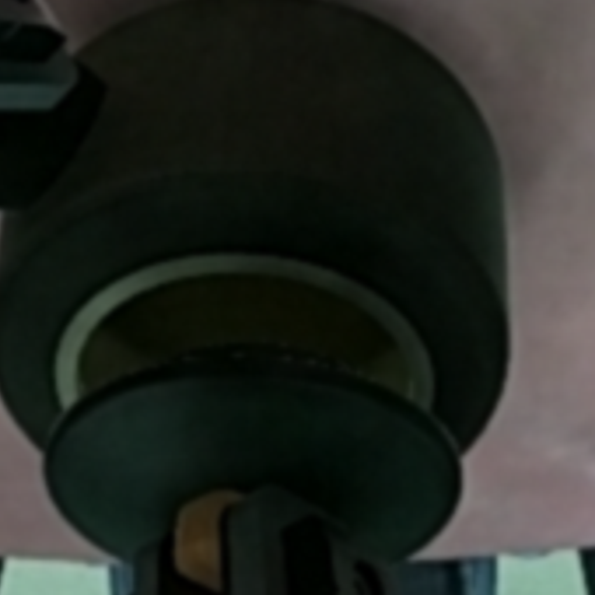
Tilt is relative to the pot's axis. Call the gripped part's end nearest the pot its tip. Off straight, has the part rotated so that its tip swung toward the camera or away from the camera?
Toward the camera
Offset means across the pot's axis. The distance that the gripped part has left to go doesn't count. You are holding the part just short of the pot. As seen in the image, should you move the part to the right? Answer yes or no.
No
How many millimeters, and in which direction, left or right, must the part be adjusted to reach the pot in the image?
2 mm, left
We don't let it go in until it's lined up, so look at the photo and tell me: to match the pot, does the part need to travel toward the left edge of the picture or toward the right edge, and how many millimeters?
Toward the left edge, 2 mm
